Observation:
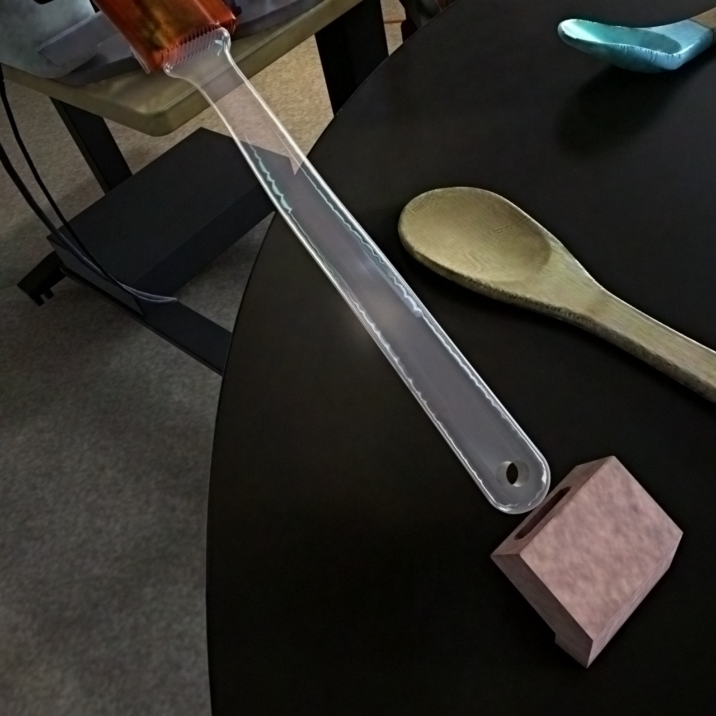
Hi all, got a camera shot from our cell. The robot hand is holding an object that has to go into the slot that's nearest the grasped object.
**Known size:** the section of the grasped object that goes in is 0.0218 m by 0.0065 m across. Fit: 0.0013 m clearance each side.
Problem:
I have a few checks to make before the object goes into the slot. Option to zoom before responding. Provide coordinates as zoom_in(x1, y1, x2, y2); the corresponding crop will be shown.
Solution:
zoom_in(380, 300, 660, 580)
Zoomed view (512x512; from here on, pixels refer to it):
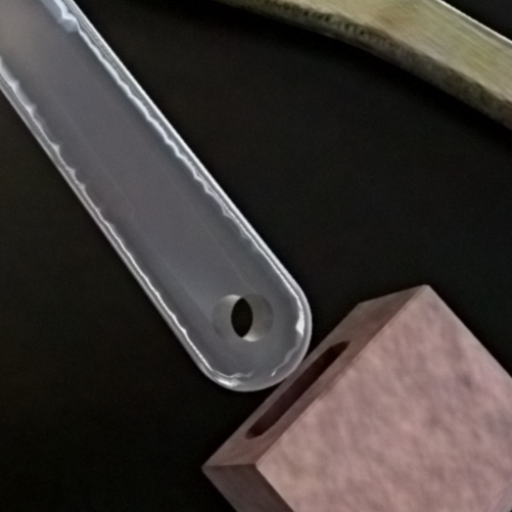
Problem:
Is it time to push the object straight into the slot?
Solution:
Not yet. Tilt the object's tail end 3° left and 8° away from the camera, pivoting on its leading end. Twist it 3° counterclockwise, as seen from its tail end. Then slide it straight in.
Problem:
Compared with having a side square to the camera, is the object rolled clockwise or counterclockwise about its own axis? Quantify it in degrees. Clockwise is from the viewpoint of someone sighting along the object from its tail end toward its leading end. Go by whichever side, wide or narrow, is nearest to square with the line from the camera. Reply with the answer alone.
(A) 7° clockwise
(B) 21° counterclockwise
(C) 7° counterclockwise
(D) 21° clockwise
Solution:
B
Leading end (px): [286, 374]
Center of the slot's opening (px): [297, 389]
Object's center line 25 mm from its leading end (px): [194, 256]
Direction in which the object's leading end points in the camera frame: [0.61, 0.79, 0.04]
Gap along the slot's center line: 2.9 mm
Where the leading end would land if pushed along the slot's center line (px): [298, 388]
